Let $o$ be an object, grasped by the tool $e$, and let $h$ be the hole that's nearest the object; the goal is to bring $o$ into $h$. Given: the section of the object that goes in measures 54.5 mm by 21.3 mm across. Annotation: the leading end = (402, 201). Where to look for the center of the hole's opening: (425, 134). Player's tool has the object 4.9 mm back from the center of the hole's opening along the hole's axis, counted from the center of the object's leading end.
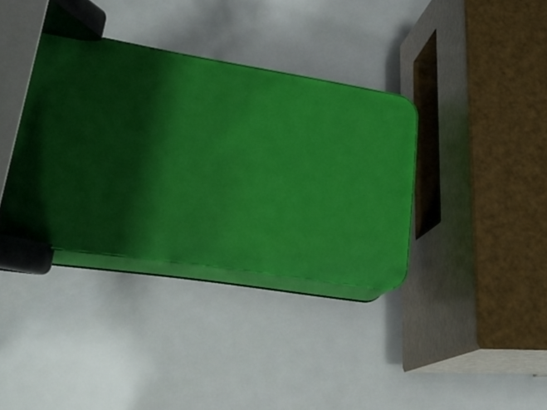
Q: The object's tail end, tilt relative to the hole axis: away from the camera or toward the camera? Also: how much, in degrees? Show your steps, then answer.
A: If it were straight, the object would be seen about 74° from end-on
It's seen about 74° from end-on
Its tail end leans 74 - 74 = 0°
=> 0°

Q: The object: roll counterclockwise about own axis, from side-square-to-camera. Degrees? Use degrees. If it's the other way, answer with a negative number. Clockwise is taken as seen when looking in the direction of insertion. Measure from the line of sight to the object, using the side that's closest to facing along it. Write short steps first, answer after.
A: Across its leading end, its midline runs from (396, 290) to (408, 119)
Square to the camera, that would run from (388, 290) to (416, 114)
So it's rolled about 17° counterclockwise
=> 17

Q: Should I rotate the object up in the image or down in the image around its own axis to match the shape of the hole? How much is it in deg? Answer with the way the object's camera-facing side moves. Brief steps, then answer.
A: Across its leading end, its midline runs from (396, 290) to (408, 119)
Matched to the hole, that would run from (396, 290) to (408, 119)
So it's rolled about 0°
=> 0°

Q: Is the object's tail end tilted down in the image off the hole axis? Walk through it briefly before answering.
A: Leading end at (402, 201)
50 mm back along its center line: (221, 173)
If it were straight, that would be at (219, 188)
The difference has a component of 15.8 px up in the image
At about 3.84 px/mm, that's 15.8 / 3.84 = 4.1 mm
Its tail end leans asin(4.1 / 50) = 5° that way, so its leading end points down in the image
=> no
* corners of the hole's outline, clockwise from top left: (436, 27), (441, 222), (415, 241), (412, 59)
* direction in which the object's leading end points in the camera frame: [0.95, 0.18, 0.27]
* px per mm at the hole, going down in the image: 3.6
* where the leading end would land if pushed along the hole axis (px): (419, 202)
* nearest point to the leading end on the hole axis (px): (409, 132)
